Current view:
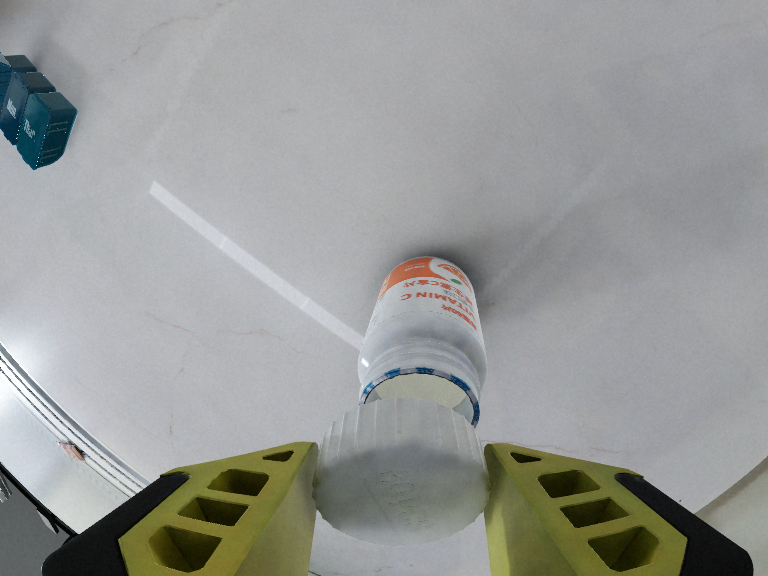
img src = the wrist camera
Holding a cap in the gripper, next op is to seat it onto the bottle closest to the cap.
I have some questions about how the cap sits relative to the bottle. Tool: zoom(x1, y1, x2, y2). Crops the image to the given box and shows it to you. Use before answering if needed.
zoom(300, 320, 540, 560)
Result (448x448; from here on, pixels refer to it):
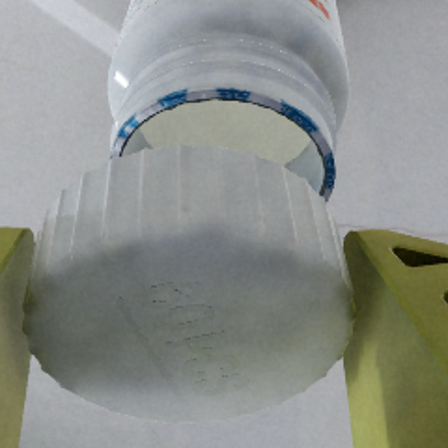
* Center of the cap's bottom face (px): (188, 260)
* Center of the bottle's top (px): (221, 180)
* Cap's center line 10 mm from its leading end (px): (189, 314)
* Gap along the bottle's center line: 16.0 mm
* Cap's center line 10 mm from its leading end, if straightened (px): (180, 317)
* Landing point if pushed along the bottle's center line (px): (198, 182)
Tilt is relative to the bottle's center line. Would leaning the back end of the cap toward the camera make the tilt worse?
Yes
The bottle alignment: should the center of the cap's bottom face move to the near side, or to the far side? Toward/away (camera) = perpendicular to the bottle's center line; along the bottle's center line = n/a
Near side
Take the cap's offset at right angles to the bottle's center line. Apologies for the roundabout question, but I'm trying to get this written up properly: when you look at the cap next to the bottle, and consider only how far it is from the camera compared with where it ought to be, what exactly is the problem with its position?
It's too far from the camera
